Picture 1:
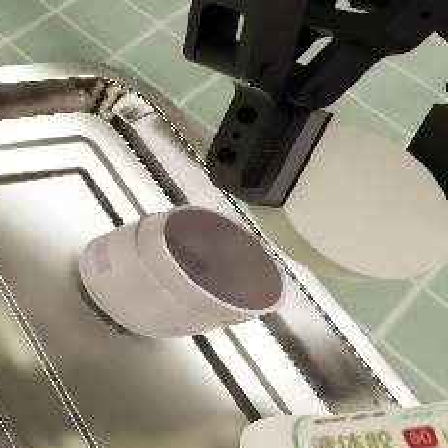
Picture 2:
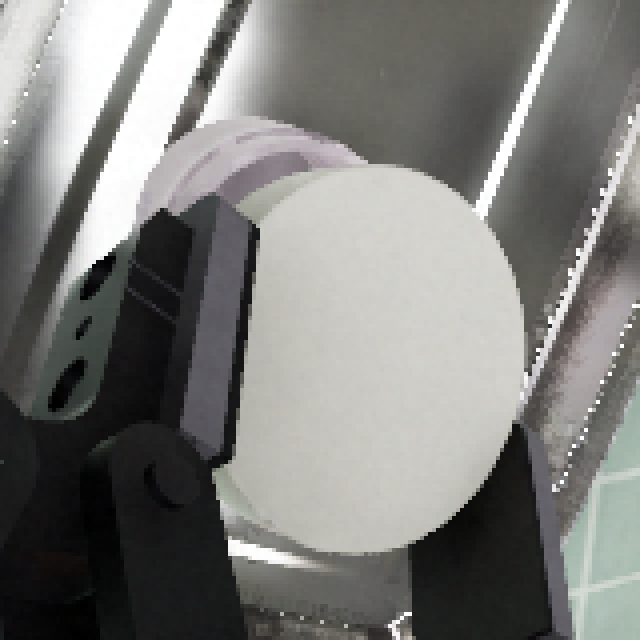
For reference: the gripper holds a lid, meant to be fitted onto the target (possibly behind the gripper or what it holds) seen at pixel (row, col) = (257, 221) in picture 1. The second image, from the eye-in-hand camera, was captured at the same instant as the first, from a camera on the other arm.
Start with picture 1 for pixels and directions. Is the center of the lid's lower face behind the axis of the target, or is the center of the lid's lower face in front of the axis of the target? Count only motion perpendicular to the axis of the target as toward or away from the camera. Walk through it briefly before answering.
Picture 1: leading end at (325, 203), target at (221, 257)
Picture 2: leading end at (336, 355), target at (296, 266)
Let g be the gap along the axis, d the offset away from picture 1's camera, and s the offset downward in picture 1
s ≈ -5.5 mm
In picture 1 it looks 34.1 mm out along the axis: 0.79 g + 0.61 d + 0.01 s = 34.1
In picture 2 it looks 11.8 mm out along the axis: 0.38 g - 0.86 d - 0.34 s = 11.8
Solving: g = 38.9 mm, d = 5.6 mm
Answer: behind
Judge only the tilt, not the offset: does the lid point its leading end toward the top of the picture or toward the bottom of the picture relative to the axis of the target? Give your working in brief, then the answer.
Leading end at (325, 203)
10 mm back along its center line: (358, 200)
If it were straight, that would be at (357, 192)
The difference has a component of 9.1 px toward the bottom of the picture
At about 3.8 px/mm, that's 9.1 / 3.8 = 2.4 mm
Its rear end leans asin(2.4 / 10) = 14° that way, so its leading end points toward the top of the picture
Answer: up
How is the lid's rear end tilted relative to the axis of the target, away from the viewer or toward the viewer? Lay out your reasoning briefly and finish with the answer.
Leading end at (325, 203)
10 mm back along its center line: (358, 200)
If it were straight, that would be at (357, 192)
The difference has a component of 4.0 px toward the viewer
At about 2.18 px/mm, that's 4.0 / 2.18 = 1.8 mm
Its rear end leans asin(1.8 / 10) = 10° that way, so its leading end points away from the viewer
Answer: toward
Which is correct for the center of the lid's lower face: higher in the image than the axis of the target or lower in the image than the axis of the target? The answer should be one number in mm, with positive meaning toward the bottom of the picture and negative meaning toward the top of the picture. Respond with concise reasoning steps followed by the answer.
Leading end at (325, 203), target at (221, 257)
Gap along the axis ≈ 38.8 mm
Pushed straight on, it lands at (220, 240)
Its miss has a component of 17.2 px toward the top of the picture
Scale that way ≈ 3.14 px/mm
Offset = 17.2 / 3.14 = 5.5 mm
Answer: -5.5
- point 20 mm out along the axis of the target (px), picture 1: (273, 239)
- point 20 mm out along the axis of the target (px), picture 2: (335, 293)
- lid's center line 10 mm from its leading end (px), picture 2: (378, 361)
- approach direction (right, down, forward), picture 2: [-0.37, -0.08, 0.93]
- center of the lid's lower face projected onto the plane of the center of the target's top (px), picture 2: (260, 289)
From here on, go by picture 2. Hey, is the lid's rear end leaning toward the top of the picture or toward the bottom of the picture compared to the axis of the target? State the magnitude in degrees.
10° up
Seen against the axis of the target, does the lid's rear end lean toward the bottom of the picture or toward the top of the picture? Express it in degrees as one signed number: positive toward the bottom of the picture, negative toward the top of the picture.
-10
